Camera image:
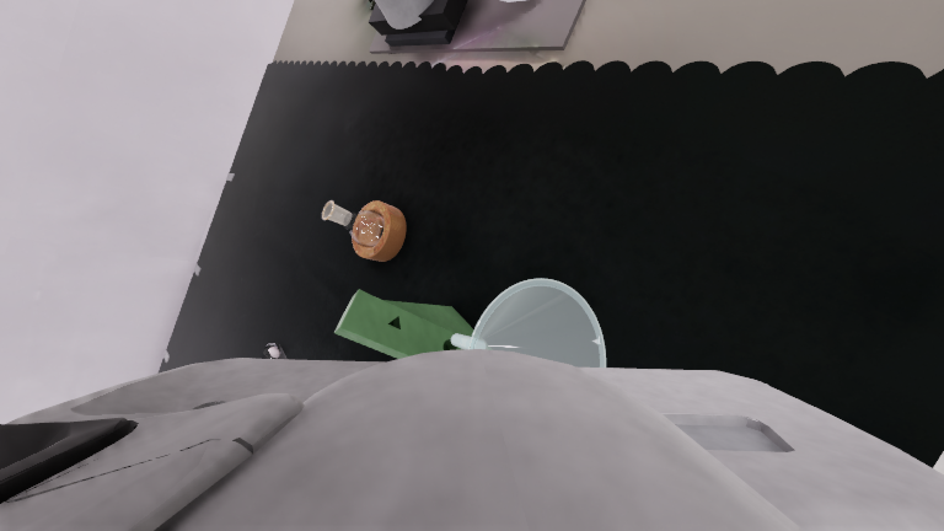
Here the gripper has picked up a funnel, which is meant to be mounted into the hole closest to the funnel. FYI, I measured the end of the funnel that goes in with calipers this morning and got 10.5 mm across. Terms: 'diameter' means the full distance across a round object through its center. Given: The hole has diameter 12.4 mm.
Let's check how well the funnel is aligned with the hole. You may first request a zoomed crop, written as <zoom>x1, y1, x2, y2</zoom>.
<zoom>390, 290, 520, 420</zoom>
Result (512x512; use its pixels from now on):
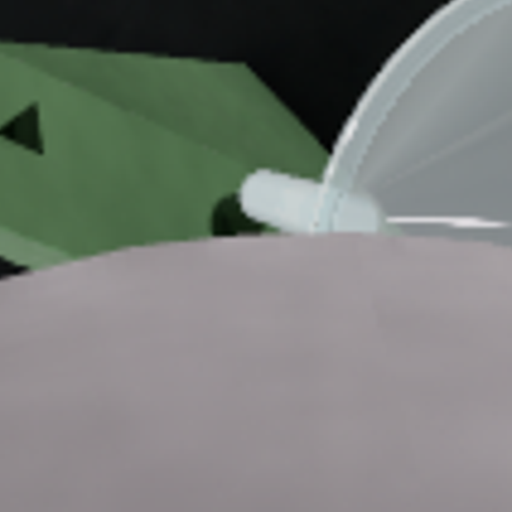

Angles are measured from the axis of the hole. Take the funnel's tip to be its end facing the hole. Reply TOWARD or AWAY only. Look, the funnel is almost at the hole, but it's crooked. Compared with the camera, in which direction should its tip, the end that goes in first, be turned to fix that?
TOWARD

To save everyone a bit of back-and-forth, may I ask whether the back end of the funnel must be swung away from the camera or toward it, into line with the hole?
Away

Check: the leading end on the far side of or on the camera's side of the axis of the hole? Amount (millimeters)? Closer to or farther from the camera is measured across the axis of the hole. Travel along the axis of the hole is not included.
far side, 5.6 mm

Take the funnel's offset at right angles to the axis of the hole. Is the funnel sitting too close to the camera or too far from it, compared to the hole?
Too far

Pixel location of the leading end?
(262, 195)

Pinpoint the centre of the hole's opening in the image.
(237, 223)

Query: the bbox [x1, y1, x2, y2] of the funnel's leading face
[239, 170, 284, 219]

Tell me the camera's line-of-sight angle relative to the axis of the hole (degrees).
28.0°

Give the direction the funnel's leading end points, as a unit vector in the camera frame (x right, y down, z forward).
[-0.46, 0.08, 0.88]

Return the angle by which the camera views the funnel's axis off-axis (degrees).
25.8°

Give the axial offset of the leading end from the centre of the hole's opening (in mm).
3.2 mm

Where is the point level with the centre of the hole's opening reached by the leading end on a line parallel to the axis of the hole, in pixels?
(255, 197)

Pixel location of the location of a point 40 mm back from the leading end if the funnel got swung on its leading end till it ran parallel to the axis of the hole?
(366, 164)

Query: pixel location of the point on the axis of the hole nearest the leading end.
(244, 222)
